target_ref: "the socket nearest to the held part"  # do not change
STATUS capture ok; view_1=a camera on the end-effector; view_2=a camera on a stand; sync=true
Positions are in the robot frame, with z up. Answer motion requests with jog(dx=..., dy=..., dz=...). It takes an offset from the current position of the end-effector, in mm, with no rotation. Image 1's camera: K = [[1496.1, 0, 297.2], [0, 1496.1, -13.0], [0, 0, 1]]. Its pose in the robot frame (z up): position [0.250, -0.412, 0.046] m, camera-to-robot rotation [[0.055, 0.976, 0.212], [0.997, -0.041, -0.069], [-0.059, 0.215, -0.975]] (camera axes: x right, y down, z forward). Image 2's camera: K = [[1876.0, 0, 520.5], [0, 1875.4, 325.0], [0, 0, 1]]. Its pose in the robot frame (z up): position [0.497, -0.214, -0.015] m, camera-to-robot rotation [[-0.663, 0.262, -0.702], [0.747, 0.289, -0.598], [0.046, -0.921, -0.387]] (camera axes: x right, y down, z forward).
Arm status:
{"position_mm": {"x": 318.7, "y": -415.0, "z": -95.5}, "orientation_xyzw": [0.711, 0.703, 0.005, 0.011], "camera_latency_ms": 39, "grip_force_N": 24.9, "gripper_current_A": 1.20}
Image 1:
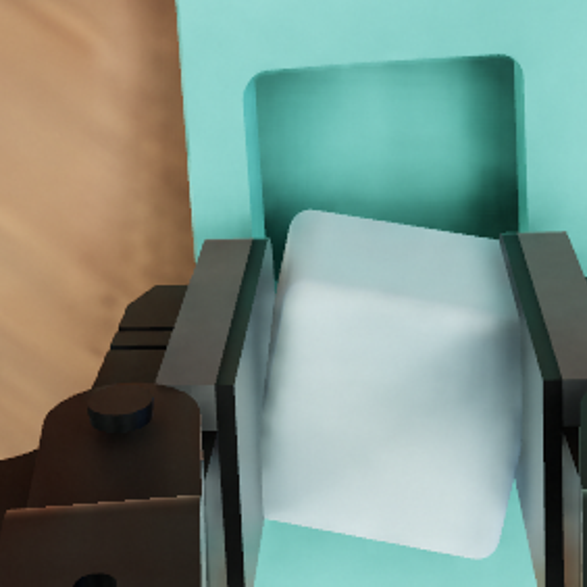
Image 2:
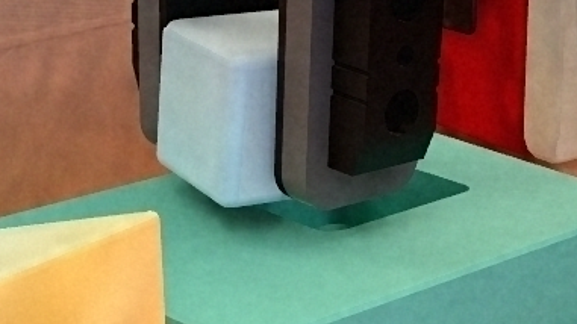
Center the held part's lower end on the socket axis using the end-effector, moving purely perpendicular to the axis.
jog(dx=-13.2, dy=0.8, dz=0.0)
